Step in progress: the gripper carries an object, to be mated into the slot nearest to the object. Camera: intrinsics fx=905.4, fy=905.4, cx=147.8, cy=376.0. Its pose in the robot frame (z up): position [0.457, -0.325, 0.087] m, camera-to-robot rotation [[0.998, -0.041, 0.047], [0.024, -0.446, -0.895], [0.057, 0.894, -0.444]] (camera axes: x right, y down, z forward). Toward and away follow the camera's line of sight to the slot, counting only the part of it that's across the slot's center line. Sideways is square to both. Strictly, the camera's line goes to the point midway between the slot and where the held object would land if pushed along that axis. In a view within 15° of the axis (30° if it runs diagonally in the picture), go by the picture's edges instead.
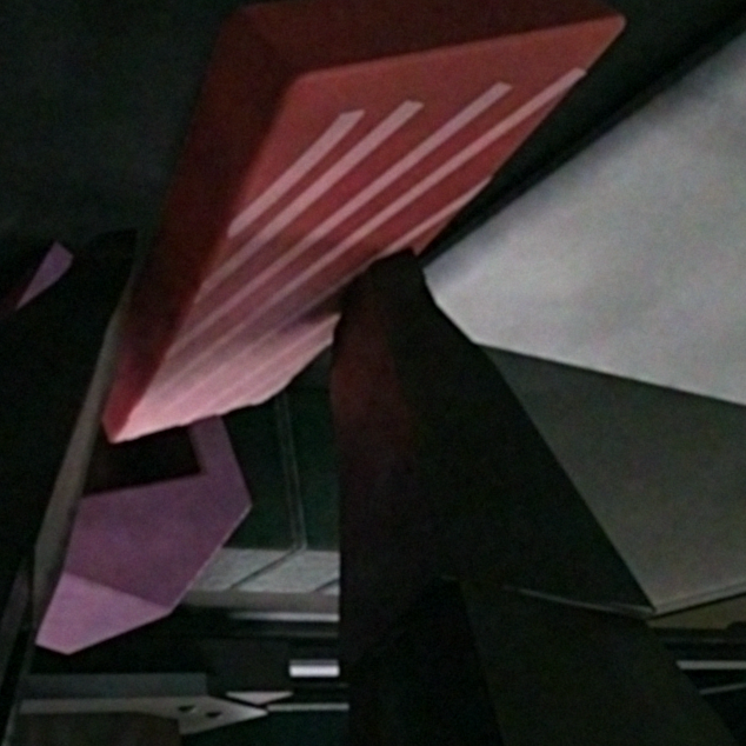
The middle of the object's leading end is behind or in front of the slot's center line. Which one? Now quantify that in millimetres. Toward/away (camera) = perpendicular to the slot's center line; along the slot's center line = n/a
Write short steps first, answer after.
Leading end at (180, 394), slot at (120, 448)
Gap along the axis ≈ 14.7 mm
Pushed straight in, it lands at (129, 431)
Its miss has a component of 17.2 px away from the viewer
Scale that way ≈ 5.2 px/mm
Offset = 17.2 / 5.2 = 3.3 mm
Final answer: behind, 3.3 mm

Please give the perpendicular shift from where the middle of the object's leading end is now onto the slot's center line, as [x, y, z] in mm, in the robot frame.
[-1.5, 0.9, 3.1]

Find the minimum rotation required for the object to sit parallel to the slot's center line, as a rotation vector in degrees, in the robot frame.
[-7, 4, -22]

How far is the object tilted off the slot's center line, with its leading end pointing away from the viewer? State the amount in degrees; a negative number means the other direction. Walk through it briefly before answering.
If it were straight, the object would be seen about 42° from end-on
It's seen about 21° from end-on
Its rear end leans 42 - 21 = 21° toward the viewer, so its leading end points away from the viewer
Final answer: 21

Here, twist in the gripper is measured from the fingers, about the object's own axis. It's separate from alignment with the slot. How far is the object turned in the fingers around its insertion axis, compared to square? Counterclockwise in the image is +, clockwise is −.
26°

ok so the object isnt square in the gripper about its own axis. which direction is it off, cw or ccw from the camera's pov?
ccw

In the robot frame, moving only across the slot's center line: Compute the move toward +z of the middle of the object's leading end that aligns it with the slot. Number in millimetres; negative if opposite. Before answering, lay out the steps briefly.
Move toward the bottom of the picture ≈ 1.3 mm, along [0.54, -0.31, 0.78]
Move away from the viewer ≈ -3.3 mm, along [0.68, -0.39, -0.63]
z: 1.3 × 0.78 + -3.3 × -0.63 = 3.1 mm
Final answer: 3.1

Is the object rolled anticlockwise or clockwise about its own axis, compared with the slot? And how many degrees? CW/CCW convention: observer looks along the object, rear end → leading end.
anticlockwise, 1°
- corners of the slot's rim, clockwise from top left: (30, 421), (178, 403), (202, 473), (52, 501)
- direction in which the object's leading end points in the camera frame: [-0.17, 0.32, 0.93]
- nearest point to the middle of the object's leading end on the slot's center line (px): (172, 412)
